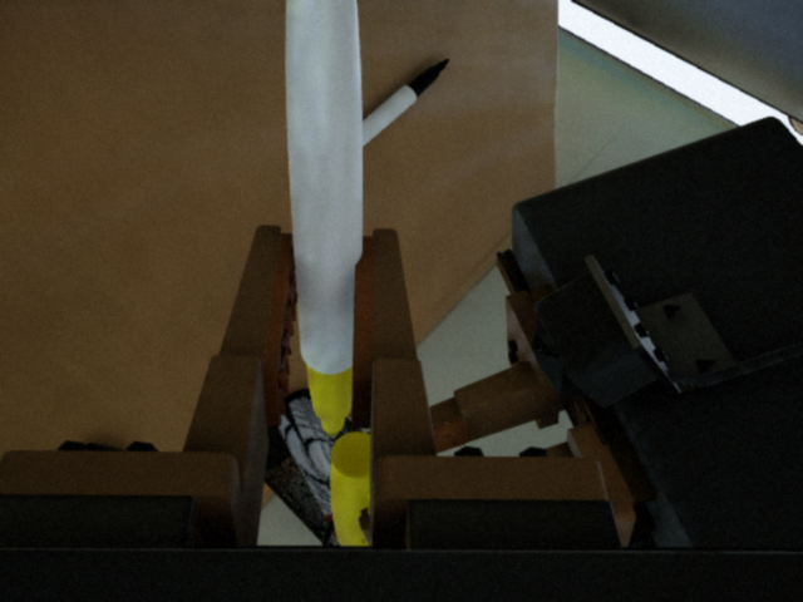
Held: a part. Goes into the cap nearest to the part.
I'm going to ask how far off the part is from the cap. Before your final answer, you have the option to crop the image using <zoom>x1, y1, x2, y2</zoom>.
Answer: <zoom>200, 370, 370, 540</zoom>
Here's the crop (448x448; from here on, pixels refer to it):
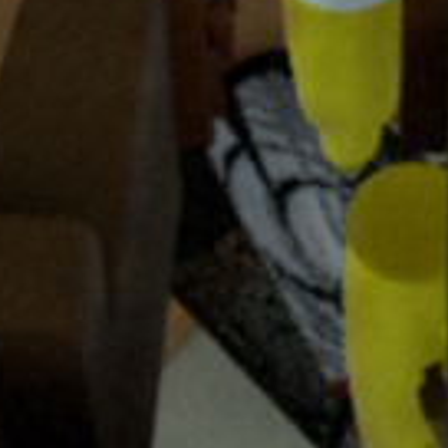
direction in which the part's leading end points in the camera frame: [-0.05, 0.61, 0.79]

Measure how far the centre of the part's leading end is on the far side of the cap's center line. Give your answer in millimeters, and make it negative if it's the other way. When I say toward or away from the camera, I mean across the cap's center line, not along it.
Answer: -3
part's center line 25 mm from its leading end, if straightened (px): (348, 24)
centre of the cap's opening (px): (413, 222)
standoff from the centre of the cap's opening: 16 mm
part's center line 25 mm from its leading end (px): (346, 26)
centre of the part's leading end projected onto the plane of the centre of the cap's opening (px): (351, 254)
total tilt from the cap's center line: 0.6°
